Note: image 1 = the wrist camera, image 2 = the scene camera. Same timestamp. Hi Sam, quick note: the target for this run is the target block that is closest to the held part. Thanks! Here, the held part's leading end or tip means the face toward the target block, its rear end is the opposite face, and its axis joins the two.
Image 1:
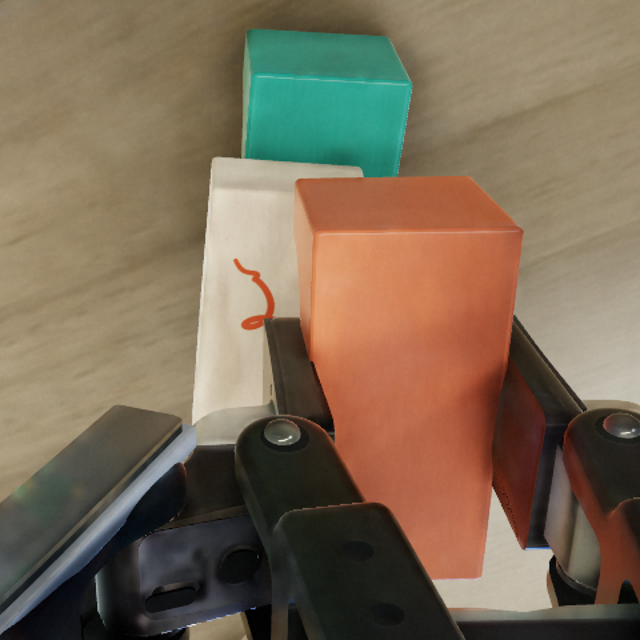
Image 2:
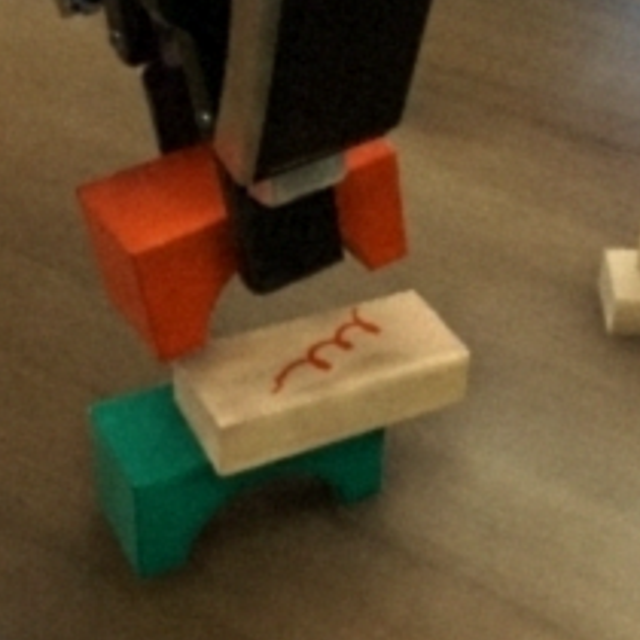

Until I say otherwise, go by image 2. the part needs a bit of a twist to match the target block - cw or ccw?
cw

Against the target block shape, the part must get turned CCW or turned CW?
CW

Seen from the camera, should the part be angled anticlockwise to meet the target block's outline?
No

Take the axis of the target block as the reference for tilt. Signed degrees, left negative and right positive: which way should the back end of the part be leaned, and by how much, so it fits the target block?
+9°

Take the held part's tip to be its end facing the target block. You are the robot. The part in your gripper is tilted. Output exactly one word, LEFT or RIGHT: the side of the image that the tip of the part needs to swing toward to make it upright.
LEFT

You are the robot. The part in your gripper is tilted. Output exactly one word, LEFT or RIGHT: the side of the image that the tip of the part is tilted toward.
RIGHT

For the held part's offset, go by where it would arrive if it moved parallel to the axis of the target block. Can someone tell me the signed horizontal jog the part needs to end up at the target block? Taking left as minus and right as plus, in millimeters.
+14.5 mm

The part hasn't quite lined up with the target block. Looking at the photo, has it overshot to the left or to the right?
It has overshot to the left.

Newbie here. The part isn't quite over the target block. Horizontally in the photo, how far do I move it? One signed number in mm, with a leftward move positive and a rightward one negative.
-14.5 mm

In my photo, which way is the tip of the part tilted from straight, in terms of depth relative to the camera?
Away from the camera

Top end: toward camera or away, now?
toward

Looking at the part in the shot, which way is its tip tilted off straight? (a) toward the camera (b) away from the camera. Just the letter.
b

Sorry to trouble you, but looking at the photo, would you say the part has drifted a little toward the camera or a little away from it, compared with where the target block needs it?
away

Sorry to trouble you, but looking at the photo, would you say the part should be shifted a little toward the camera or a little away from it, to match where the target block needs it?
toward

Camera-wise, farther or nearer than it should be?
Farther
